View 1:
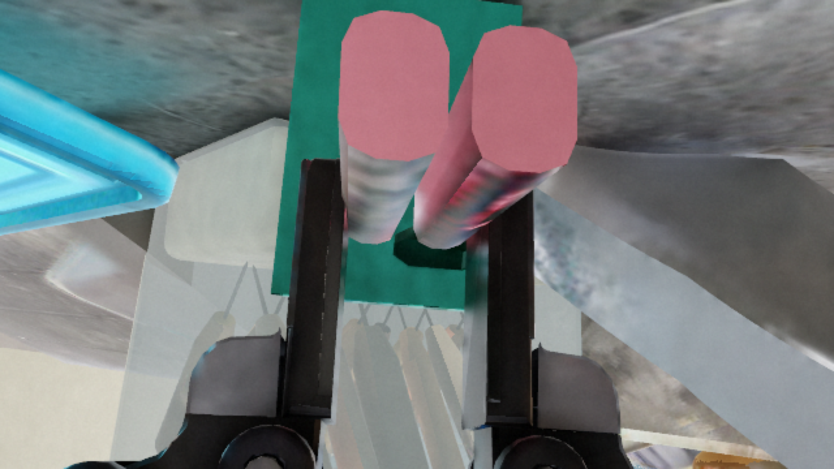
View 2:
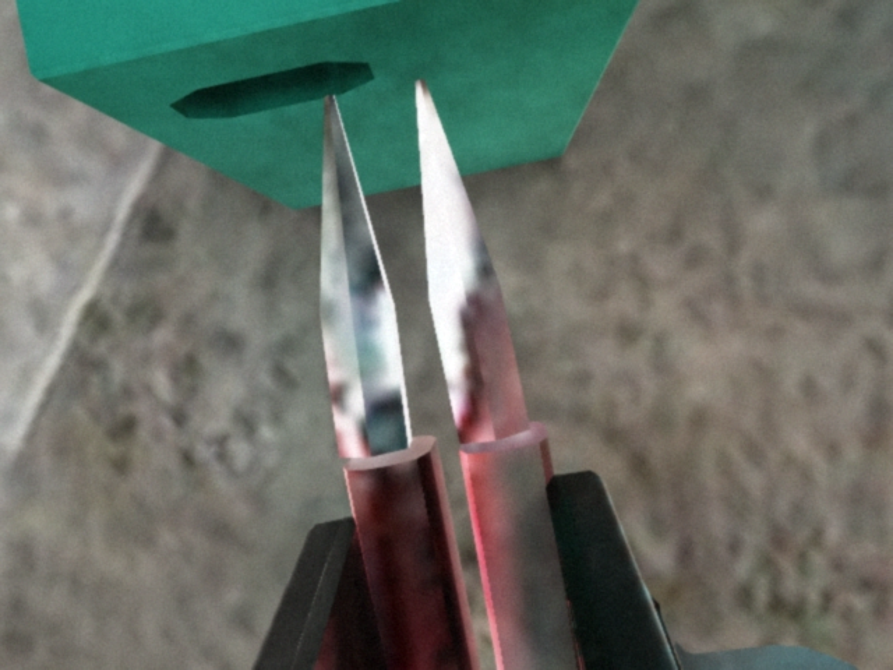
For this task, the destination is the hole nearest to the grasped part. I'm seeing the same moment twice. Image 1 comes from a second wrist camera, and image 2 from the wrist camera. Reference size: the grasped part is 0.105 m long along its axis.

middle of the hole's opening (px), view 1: [437, 248]
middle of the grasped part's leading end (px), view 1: [396, 231]
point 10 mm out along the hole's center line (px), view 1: [443, 244]
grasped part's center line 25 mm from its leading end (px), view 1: [404, 216]
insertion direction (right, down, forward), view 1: [-0.09, 0.11, 0.99]
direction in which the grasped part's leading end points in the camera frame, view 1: [-0.10, 0.13, 0.99]
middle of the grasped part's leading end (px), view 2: [373, 87]
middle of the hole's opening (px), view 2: [274, 92]
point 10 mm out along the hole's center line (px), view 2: [291, 181]
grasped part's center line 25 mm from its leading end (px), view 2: [413, 304]
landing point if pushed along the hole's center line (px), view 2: [372, 81]
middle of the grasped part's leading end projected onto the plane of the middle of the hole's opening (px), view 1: [396, 232]
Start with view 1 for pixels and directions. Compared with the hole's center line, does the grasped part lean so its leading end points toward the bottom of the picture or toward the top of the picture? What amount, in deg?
down, 1°
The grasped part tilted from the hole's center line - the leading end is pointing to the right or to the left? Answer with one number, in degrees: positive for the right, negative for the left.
0
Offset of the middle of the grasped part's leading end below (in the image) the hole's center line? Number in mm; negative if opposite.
-4
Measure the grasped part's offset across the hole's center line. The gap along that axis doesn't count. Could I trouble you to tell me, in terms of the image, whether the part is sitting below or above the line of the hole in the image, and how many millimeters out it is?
Above, 4 mm
